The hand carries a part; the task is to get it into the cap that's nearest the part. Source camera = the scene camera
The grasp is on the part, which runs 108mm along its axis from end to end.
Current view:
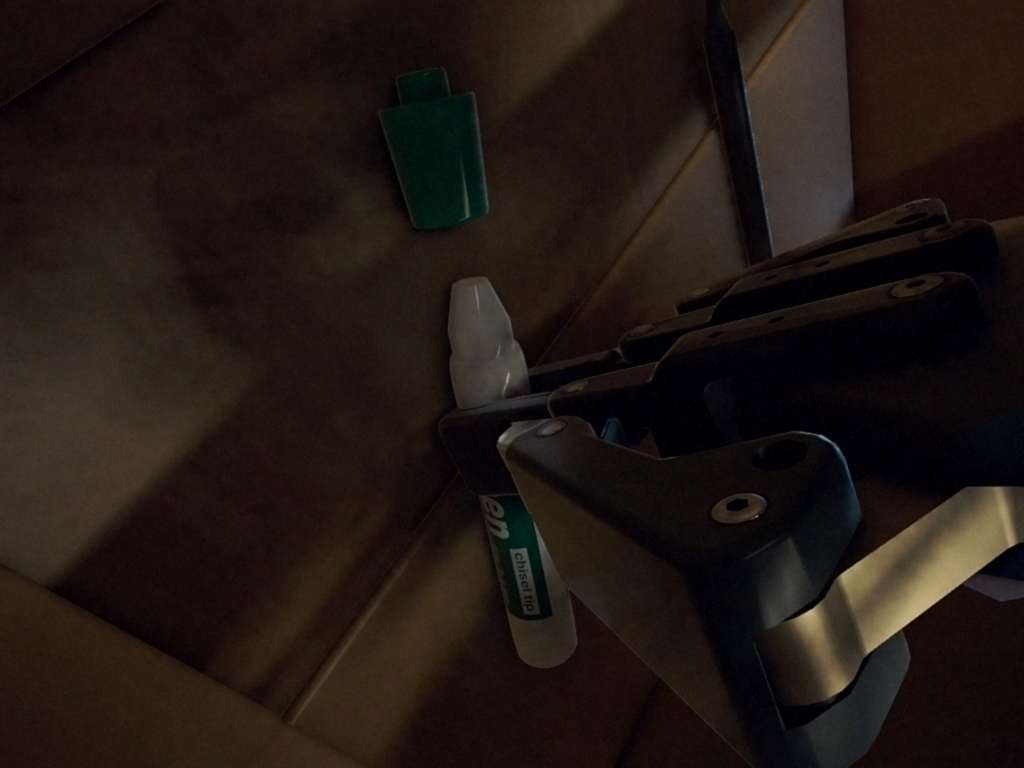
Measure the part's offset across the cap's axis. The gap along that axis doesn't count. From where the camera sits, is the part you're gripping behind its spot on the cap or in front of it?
Behind

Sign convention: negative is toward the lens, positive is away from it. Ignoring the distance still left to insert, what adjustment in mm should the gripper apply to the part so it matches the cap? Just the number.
-3
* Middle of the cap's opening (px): (451, 218)
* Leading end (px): (469, 282)
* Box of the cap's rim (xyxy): [417, 210, 485, 227]
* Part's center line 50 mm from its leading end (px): (510, 473)
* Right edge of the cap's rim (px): (486, 211)
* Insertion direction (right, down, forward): [-0.18, -0.90, -0.40]
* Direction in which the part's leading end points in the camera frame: [-0.18, -0.90, -0.40]
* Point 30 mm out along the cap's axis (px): (480, 351)
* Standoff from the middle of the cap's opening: 15 mm
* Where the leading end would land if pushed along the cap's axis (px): (455, 215)
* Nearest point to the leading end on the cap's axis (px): (466, 286)
